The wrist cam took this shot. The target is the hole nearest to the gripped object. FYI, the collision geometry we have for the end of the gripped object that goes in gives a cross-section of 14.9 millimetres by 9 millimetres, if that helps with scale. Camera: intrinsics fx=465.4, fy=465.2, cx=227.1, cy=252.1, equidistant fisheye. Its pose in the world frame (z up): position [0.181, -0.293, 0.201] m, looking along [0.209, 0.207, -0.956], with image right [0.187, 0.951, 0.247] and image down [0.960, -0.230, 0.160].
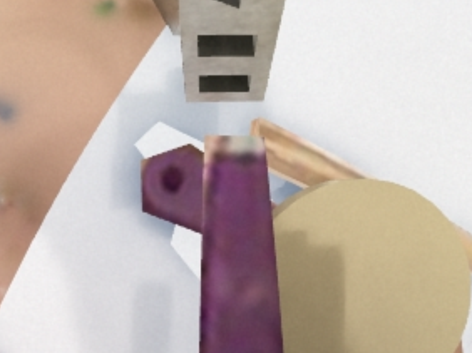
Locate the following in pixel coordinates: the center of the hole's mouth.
(227, 45)

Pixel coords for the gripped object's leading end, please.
(234, 143)

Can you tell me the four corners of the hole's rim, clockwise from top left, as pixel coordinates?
(197, 35), (257, 34), (254, 56), (198, 56)

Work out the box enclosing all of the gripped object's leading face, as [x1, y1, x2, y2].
[204, 133, 264, 152]

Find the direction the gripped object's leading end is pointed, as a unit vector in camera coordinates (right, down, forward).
[-0.02, -0.96, 0.26]

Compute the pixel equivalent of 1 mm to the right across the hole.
3.7

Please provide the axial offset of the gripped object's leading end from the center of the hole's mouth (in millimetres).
30.9 mm

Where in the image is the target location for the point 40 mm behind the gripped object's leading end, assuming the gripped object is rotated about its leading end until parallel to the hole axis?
(243, 312)

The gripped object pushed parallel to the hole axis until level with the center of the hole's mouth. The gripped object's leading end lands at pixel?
(228, 41)

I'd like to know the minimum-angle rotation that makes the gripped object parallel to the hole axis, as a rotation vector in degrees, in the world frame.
[0, 3, 2]

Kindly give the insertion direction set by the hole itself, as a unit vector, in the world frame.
[-0.90, 0.23, -0.36]

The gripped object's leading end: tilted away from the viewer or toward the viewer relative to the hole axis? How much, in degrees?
Away, 4°

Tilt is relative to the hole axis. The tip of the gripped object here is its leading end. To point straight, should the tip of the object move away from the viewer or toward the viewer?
toward

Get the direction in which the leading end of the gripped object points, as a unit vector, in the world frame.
[-0.88, 0.26, -0.41]

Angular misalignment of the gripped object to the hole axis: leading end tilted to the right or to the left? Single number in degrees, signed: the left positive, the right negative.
-1

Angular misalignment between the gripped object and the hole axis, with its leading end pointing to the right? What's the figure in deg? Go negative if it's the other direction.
1

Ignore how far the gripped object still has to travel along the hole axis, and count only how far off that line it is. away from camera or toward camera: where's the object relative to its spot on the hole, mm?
toward camera, 2.1 mm

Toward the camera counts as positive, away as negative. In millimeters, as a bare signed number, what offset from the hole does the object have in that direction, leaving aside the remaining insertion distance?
2.1
